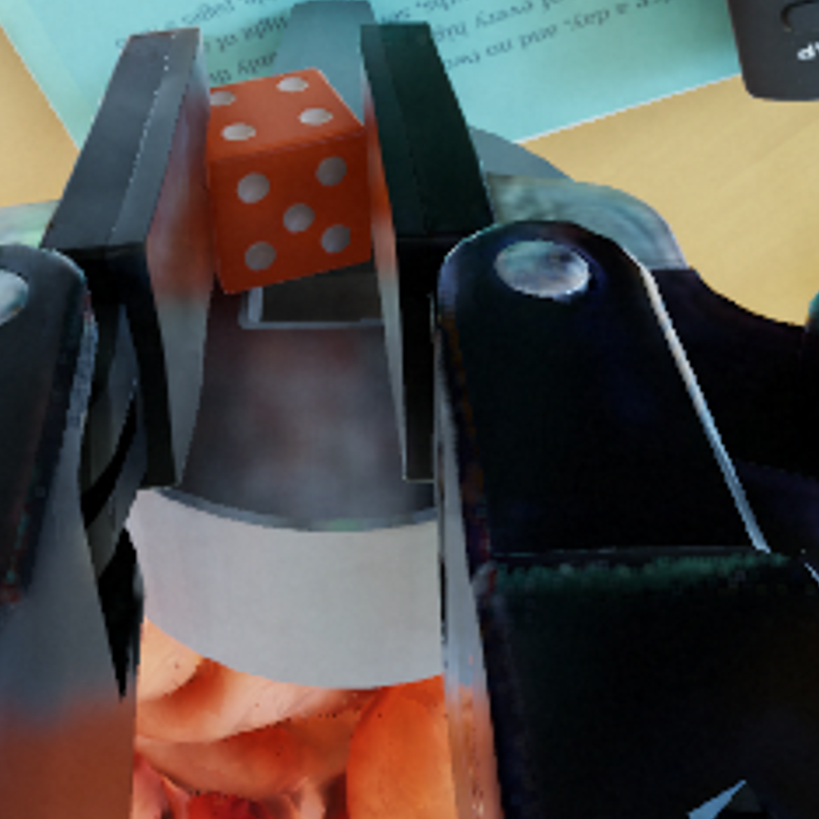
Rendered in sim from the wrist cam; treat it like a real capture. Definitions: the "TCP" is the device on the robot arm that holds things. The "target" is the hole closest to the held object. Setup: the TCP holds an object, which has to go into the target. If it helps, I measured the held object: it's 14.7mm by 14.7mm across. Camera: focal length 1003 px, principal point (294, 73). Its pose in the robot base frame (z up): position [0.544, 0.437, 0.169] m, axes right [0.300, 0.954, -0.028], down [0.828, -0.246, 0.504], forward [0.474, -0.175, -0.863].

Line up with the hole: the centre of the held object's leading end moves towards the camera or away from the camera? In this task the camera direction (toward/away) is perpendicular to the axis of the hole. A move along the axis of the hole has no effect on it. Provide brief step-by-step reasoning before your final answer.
Leading end at (279, 239), hole at (334, 261)
Gap along the axis ≈ 1.0 mm
Pushed straight in, it lands at (280, 246)
Its miss has a component of 18.7 px away from the camera
Scale that way ≈ 6.65 px/mm
Offset = 18.7 / 6.65 = 2.8 mm
=> towards
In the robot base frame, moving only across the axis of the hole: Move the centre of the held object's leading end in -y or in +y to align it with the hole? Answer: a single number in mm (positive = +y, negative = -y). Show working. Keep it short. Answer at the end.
Move right ≈ 5.3 mm, along [0.25, 0.97, -0.06]
Move away from the camera ≈ -2.8 mm, along [-0.01, -0.06, -1.00]
y: 5.3 × 0.97 + -2.8 × -0.06 = 5.3 mm
=> 5.3
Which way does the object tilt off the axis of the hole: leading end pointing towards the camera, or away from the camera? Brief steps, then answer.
Leading end at (279, 239)
10 mm back along its center line: (271, 151)
If it were straight, that would be at (273, 156)
The difference has a component of 5.4 px away from the camera
At about 6.0 px/mm, that's 5.4 / 6.0 = 0.9 mm
Its back end leans asin(0.9 / 10) = 5° that way, so its leading end points towards the camera
=> towards
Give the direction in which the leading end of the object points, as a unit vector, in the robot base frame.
[0.97, -0.23, 0.09]
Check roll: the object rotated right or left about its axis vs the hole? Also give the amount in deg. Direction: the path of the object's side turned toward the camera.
19° right
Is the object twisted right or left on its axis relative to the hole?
right
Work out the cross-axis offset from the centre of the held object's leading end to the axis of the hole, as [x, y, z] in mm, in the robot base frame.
[1.3, 5.3, 2.5]
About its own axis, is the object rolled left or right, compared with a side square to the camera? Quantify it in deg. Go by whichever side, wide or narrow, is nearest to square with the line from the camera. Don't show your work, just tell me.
13° right
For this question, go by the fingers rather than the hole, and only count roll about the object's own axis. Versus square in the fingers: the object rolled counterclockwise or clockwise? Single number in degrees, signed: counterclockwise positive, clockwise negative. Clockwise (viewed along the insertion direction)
17
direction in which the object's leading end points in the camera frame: [0.07, 0.90, 0.42]
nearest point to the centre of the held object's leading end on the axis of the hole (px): (334, 254)
